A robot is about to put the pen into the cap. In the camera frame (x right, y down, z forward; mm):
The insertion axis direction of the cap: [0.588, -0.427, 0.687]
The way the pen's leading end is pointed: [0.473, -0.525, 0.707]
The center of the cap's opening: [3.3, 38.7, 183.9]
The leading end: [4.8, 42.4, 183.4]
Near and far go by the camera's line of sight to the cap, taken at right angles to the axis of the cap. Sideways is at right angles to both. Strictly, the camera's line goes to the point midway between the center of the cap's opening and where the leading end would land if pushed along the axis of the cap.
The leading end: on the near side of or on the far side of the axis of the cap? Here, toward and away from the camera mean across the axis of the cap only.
Far side
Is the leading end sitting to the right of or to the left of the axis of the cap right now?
Right
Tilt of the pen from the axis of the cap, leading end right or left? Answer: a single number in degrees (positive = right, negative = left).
-9
